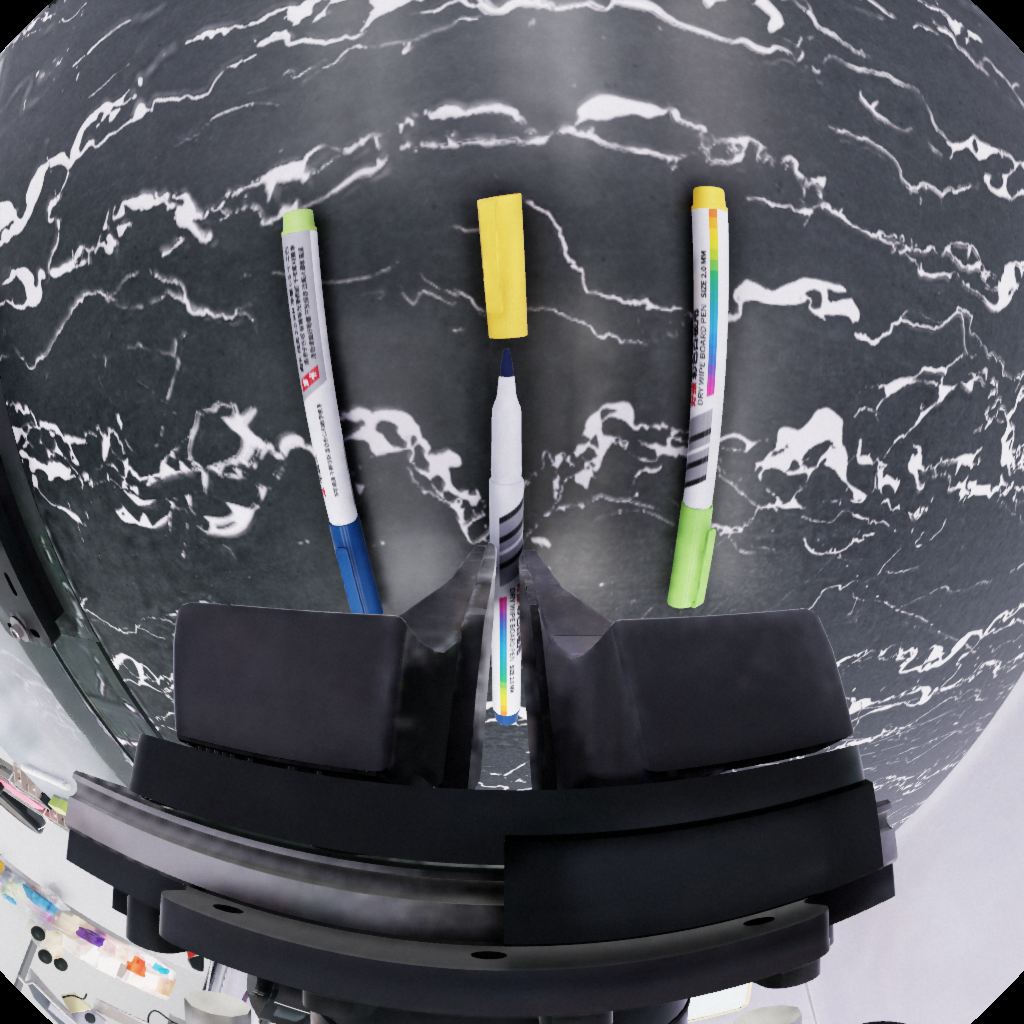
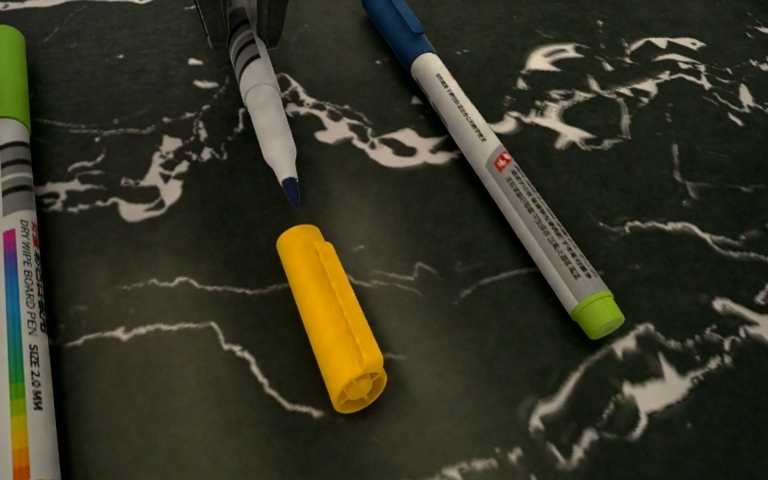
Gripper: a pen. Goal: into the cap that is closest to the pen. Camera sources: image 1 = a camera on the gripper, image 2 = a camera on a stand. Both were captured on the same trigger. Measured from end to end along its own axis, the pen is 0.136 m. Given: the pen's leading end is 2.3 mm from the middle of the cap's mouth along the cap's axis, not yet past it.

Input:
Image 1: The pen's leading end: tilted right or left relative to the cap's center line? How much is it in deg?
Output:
Right, 3.8°

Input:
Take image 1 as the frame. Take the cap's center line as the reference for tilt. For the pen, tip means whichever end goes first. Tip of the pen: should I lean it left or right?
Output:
Left.

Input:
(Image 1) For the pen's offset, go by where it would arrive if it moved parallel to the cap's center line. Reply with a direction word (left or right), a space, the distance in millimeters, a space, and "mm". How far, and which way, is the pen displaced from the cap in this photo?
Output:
left 0.6 mm

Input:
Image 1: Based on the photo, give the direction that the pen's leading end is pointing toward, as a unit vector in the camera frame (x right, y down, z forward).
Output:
[0.01, -0.91, -0.41]

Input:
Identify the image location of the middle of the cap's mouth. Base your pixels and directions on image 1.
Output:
(508, 336)

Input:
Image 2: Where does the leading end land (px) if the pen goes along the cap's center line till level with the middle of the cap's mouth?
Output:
(300, 214)

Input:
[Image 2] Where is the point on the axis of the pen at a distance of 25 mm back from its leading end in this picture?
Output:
(272, 129)

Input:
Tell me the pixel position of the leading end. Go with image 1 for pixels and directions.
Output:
(506, 348)

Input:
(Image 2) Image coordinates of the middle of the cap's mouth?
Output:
(298, 239)

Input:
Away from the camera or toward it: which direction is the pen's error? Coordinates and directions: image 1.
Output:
Toward the camera.

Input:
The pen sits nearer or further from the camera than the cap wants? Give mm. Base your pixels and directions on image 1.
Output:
Nearer, 9.1 mm.

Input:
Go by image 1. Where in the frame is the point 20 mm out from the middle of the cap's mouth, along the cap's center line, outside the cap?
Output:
(512, 404)

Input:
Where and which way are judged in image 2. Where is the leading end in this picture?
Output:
(297, 206)

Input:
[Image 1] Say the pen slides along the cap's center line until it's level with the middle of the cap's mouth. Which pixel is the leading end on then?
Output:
(506, 339)

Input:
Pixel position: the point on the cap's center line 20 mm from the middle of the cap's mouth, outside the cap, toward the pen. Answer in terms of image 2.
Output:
(274, 180)

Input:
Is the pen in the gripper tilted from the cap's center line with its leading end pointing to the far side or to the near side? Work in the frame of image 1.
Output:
Far side

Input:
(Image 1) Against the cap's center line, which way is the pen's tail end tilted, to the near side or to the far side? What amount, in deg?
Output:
Near side, 2.6°
